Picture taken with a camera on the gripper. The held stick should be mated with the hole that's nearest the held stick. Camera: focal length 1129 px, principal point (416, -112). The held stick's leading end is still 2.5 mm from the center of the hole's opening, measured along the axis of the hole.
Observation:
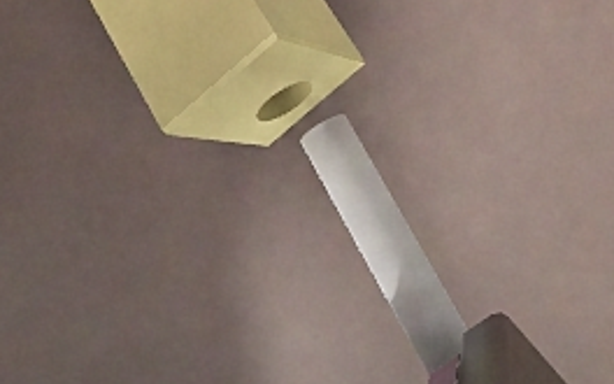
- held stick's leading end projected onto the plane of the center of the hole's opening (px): (309, 106)
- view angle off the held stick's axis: 76.9°
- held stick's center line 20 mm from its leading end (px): (433, 325)
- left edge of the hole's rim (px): (257, 119)
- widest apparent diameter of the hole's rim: 65 px
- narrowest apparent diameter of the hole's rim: 23 px
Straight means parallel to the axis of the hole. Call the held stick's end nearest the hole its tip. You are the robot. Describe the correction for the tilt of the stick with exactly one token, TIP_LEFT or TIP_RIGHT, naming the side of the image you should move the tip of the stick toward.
TIP_LEFT
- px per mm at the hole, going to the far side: 4.0
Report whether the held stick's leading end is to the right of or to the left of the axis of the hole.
right
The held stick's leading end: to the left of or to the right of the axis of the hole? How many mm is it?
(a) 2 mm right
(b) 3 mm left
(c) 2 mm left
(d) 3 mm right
a
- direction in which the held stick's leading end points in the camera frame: [-0.51, -0.78, 0.36]
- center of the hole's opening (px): (284, 101)
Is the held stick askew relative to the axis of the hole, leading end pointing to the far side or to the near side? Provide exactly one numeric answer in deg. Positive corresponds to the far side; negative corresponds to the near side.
-5.9
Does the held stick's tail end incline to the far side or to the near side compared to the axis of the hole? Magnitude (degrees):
far side, 5.9°
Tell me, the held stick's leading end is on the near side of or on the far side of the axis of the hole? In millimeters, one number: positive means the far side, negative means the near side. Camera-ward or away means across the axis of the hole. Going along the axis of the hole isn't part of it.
5
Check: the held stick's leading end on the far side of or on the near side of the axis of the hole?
far side
